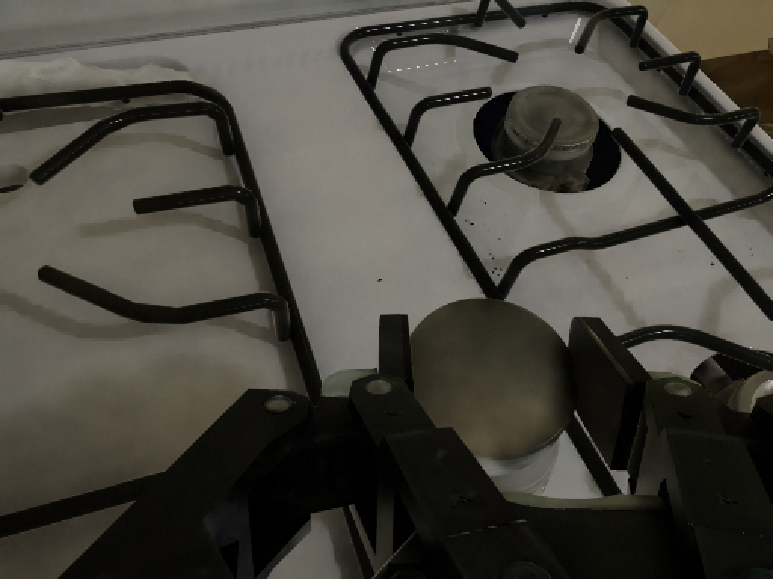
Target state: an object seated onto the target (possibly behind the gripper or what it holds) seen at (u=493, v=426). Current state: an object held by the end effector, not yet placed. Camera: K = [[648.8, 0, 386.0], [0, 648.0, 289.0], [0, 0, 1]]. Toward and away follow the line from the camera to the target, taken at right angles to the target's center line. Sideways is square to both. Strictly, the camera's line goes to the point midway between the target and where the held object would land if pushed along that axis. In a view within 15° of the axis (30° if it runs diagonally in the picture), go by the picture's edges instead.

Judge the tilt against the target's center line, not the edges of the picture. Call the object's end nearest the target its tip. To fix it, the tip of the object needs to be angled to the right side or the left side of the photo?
It needs to be angled to the left side.
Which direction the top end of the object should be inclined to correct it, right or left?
It should be inclined to the right.
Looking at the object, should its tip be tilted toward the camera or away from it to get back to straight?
toward
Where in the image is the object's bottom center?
(481, 393)
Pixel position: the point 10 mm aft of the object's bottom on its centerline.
(487, 377)
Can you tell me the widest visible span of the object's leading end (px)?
170 px
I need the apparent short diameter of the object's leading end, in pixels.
150 px
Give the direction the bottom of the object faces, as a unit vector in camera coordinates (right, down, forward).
[-0.05, 0.54, 0.84]
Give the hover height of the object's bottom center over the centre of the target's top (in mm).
11.7 mm
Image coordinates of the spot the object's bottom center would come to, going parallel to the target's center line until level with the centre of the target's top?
(471, 412)
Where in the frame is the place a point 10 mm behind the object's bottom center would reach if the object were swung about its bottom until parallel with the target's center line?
(490, 376)
